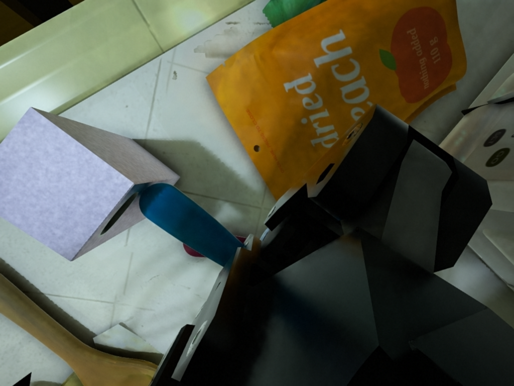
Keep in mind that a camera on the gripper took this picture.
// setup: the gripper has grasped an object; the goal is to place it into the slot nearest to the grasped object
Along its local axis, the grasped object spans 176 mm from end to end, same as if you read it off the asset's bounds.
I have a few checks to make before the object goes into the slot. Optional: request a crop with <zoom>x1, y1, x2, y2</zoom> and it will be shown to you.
<zoom>60, 90, 250, 280</zoom>
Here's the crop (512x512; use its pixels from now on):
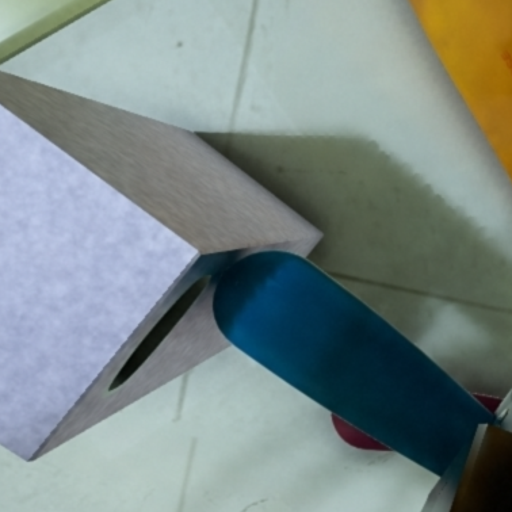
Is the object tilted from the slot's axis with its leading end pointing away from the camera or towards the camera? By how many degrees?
Towards, 1.1°
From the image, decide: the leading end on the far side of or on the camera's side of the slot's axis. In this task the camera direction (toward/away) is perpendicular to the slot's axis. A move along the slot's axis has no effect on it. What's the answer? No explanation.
Far side
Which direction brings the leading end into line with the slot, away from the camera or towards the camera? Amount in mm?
Towards, 4.5 mm
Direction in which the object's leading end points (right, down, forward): [-0.76, -0.63, -0.18]
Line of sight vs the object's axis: 79.2°
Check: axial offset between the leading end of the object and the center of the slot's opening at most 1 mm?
Yes
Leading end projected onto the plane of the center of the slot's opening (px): (225, 270)
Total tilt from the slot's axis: 1.1°
